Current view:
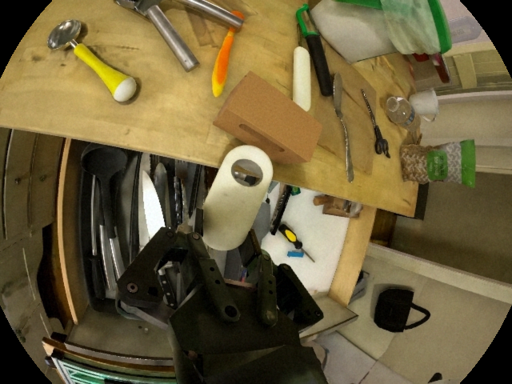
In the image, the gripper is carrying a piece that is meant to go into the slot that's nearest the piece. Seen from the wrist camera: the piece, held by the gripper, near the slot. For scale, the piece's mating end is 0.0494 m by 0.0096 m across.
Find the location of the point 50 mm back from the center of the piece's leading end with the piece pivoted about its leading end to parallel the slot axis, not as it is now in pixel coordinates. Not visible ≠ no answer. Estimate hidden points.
(236, 194)

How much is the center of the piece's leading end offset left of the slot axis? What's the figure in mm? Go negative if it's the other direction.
0

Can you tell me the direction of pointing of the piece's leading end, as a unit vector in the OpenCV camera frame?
[0.40, -0.91, 0.11]

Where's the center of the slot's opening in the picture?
(262, 138)

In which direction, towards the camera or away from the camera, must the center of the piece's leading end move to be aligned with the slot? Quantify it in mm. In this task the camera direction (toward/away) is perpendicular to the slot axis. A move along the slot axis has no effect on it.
Unclear from this view: somewhere between 2 mm towards and 10 mm away. A closer look or another angle would help.

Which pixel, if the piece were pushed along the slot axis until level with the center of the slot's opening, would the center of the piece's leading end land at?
(262, 137)

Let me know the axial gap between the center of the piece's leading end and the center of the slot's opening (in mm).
12 mm

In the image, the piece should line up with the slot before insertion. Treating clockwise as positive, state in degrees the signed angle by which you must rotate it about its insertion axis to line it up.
+14°

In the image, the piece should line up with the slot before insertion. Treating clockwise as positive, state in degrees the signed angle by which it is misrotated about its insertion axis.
-14°

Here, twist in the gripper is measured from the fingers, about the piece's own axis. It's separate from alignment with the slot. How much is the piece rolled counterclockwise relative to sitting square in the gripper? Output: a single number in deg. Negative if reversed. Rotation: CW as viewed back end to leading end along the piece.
13

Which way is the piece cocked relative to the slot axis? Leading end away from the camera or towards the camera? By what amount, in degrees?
0°

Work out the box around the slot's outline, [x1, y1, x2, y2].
[239, 123, 284, 151]

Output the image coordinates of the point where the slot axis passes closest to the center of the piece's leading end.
(257, 148)

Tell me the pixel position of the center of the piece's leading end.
(257, 148)

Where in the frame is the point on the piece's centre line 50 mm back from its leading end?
(236, 195)
